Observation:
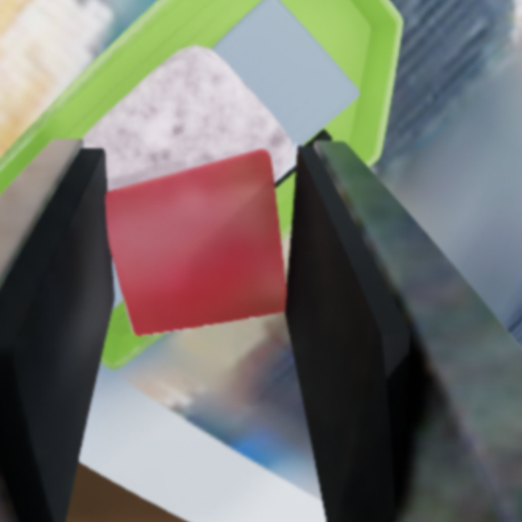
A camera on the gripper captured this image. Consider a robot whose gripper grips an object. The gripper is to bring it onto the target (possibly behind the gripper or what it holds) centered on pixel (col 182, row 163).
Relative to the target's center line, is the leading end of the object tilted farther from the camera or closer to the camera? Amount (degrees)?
Closer, 3 deg
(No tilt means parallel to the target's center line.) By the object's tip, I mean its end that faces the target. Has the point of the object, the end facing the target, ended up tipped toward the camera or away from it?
Toward the camera
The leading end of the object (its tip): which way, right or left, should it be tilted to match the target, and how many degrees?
Left, 5°
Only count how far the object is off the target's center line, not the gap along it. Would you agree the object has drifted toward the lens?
No
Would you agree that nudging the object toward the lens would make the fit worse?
No
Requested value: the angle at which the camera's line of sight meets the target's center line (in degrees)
17 deg
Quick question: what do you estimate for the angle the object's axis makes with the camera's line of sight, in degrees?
29 deg
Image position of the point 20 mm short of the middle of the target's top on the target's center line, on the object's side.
(189, 202)
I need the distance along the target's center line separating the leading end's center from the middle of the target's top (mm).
31 mm
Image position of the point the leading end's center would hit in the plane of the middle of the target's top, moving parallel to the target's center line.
(183, 175)
